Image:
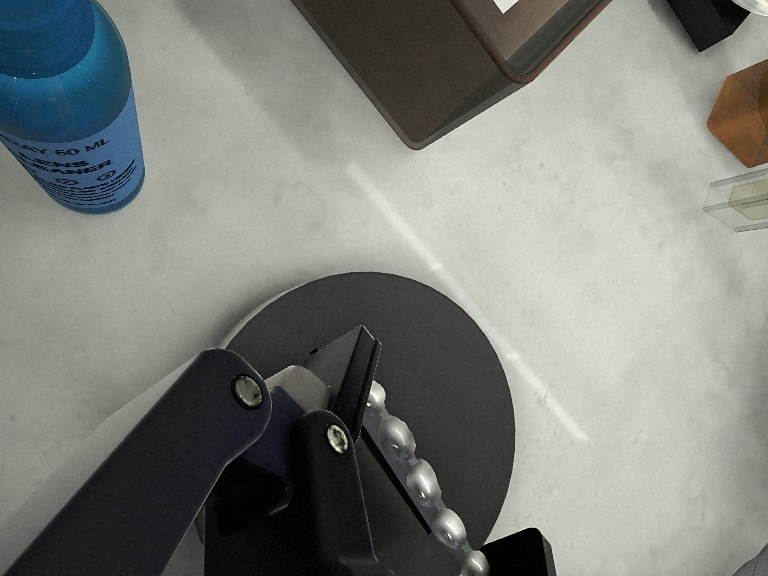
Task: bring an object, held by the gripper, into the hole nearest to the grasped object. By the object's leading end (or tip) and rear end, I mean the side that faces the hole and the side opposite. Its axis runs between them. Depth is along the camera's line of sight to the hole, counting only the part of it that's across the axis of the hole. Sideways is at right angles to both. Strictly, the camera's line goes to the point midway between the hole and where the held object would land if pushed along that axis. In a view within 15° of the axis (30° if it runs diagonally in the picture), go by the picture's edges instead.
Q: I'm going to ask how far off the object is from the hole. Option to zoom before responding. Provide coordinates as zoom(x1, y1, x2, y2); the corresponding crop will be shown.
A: zoom(220, 226, 570, 576)
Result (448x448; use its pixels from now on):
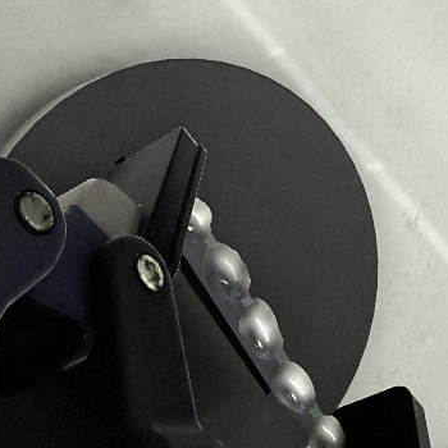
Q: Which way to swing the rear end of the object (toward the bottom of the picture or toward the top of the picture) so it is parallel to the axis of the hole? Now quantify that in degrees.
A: 4° up
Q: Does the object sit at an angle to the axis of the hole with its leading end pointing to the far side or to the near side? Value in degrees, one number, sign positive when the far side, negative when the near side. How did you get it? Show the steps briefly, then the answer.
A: Leading end at (207, 284)
30 mm back along its center line: (256, 323)
If it were straight, that would be at (263, 315)
The difference has a component of 2.5 px to the near side
At about 4.21 px/mm, that's 2.5 / 4.21 = 0.6 mm
Its rear end leans asin(0.6 / 30) = 1° that way, so its leading end points to the far side
So: 1
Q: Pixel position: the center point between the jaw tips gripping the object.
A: (275, 266)
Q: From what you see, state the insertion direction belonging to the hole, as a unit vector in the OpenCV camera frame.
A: [-0.39, 0.08, 0.92]
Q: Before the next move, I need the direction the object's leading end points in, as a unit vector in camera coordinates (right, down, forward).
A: [-0.34, 0.03, 0.94]
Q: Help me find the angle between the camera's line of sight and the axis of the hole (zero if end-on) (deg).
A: 25
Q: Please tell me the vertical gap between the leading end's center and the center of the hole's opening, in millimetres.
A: 7.9
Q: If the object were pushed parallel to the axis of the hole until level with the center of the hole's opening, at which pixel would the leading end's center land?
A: (196, 278)
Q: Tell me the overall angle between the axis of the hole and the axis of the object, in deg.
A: 4
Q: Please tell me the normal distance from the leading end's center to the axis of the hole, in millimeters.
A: 0.5
